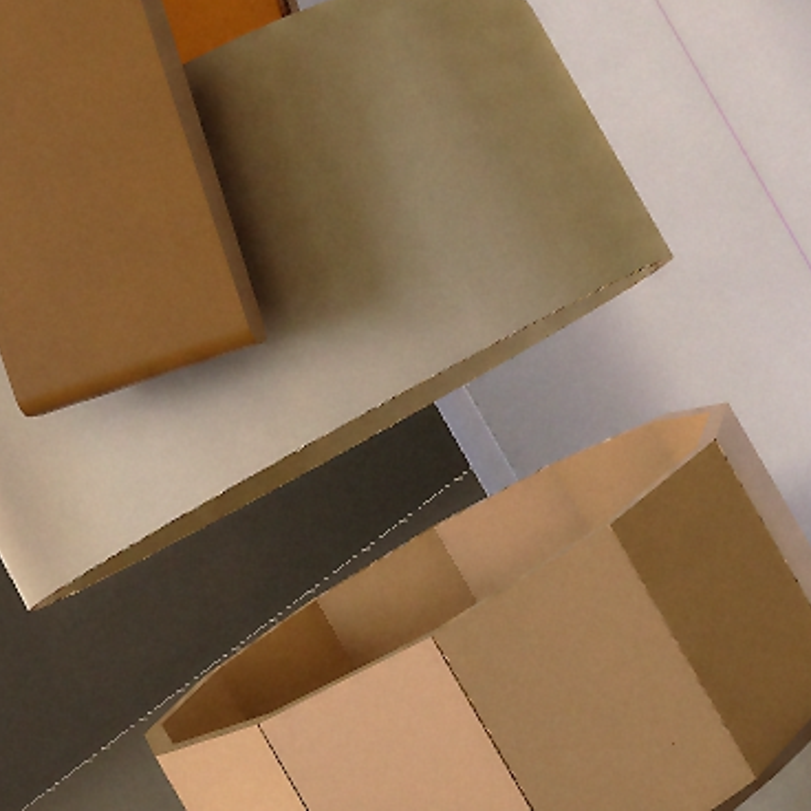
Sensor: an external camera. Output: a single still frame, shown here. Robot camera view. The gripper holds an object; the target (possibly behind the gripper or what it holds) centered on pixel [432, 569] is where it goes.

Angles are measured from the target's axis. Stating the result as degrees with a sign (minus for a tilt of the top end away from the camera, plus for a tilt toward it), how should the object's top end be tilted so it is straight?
+4°
